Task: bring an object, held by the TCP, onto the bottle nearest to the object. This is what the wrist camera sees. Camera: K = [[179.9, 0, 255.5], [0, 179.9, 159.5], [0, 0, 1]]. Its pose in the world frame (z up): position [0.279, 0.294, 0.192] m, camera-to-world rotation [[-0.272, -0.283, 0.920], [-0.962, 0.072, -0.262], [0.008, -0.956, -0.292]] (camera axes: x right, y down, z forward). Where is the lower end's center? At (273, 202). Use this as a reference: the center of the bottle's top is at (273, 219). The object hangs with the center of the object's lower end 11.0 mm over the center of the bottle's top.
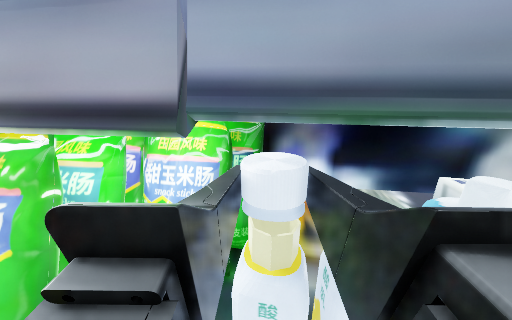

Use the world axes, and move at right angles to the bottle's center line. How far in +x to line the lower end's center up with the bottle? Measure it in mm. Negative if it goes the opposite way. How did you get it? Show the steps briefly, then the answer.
Move right ≈ 0.9 mm, along [-0.38, -0.92, 0.00]
Move away from the camera ≈ -0.2 mm, along [0.92, -0.38, 0.00]
x: 0.9 × -0.38 + -0.2 × 0.92 = -0.5 mm
Final answer: -0.5
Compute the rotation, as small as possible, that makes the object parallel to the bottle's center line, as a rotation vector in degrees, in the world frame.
[1, -1, 0]
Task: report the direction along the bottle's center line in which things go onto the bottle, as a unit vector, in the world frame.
[0.00, 0.00, -1.00]
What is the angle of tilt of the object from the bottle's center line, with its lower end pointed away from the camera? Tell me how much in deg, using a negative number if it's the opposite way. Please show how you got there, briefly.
Lower end at (273, 202)
20 mm back along its center line: (273, 170)
If it were straight, that would be at (274, 170)
The difference has a component of 0.1 px away from the camera
At about 0.62 px/mm, that's 0.1 / 0.62 = 0.2 mm
Its top leans asin(0.2 / 20) = 1° that way, so its lower end points towards the camera
Final answer: -1
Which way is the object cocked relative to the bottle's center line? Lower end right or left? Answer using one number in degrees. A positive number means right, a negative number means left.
1
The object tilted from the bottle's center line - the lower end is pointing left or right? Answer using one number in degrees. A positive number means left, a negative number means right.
-1
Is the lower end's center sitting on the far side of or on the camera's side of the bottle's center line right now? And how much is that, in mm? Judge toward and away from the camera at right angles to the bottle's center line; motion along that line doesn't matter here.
Far side, 0.2 mm
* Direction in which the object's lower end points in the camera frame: [0.00, 0.96, 0.28]
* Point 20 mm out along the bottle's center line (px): (275, 189)
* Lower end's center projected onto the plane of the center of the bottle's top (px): (272, 219)
